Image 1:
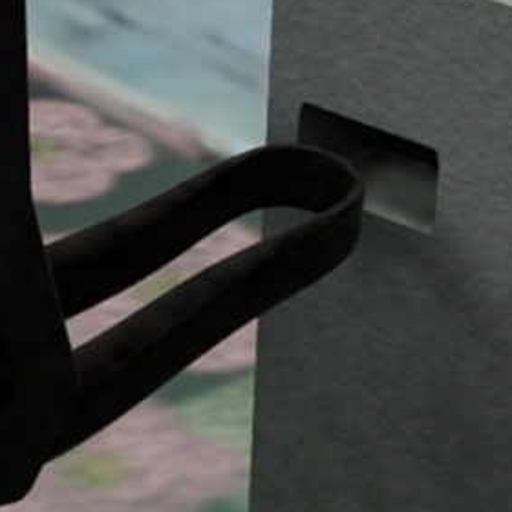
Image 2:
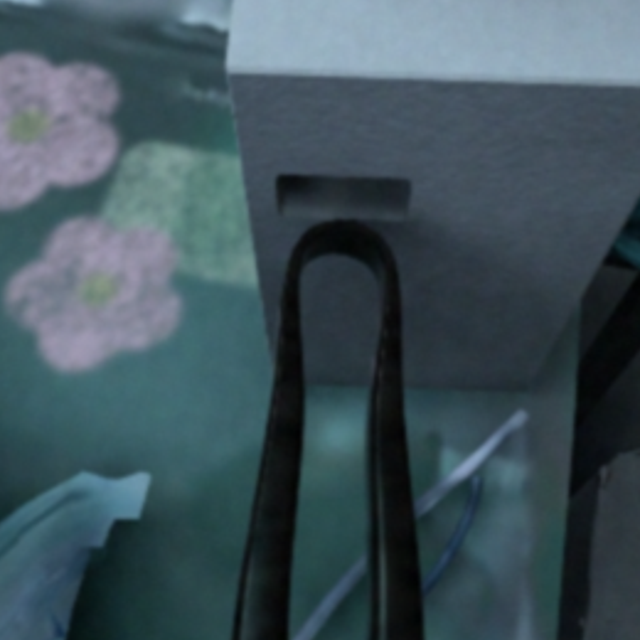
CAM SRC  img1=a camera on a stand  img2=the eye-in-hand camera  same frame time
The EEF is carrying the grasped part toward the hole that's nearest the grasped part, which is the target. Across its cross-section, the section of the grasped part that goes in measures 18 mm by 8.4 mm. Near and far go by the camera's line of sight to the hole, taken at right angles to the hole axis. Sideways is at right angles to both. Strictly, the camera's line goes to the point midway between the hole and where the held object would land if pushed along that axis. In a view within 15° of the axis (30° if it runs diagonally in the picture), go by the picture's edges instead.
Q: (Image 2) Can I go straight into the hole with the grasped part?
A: Not yet. Twist the grasped part 6° counterclockwise, as seen from its rear end. Then guide it straight in.
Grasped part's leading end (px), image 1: (335, 183)
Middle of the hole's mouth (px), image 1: (366, 167)
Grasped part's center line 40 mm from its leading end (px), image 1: (124, 302)
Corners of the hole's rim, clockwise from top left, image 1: (299, 99), (440, 150), (433, 236), (295, 184)
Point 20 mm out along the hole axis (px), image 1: (267, 222)
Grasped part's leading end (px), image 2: (342, 232)
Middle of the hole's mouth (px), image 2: (343, 198)
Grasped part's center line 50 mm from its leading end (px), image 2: (331, 556)
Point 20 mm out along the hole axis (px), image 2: (339, 310)
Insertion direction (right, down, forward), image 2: [0.03, -0.91, 0.41]
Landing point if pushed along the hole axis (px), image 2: (343, 197)
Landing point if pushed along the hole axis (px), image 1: (366, 166)

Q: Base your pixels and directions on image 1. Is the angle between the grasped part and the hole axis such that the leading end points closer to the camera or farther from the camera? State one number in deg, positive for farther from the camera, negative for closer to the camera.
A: 0
